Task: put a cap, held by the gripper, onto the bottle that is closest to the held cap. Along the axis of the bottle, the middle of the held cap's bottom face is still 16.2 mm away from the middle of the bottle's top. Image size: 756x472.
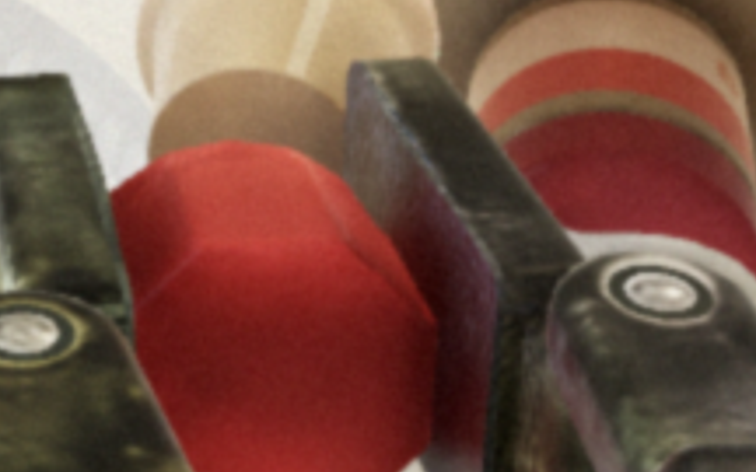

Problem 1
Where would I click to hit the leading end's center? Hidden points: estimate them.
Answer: (225, 288)
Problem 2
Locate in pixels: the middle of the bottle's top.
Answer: (255, 164)
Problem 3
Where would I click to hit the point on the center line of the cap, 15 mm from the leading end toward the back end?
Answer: (268, 398)
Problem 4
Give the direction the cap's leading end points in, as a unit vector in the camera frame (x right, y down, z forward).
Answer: [-0.11, -0.32, 0.94]
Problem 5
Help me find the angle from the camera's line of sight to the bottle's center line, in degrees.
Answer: 33°
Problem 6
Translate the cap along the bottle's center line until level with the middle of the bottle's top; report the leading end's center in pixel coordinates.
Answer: (254, 170)
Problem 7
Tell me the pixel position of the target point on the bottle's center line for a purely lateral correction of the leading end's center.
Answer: (226, 282)
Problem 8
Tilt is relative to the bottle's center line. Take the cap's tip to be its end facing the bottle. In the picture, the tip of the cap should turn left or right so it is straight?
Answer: right
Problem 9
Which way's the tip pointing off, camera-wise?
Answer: Away from the camera.
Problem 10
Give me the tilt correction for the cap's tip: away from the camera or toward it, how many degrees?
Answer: Toward the camera, 10°
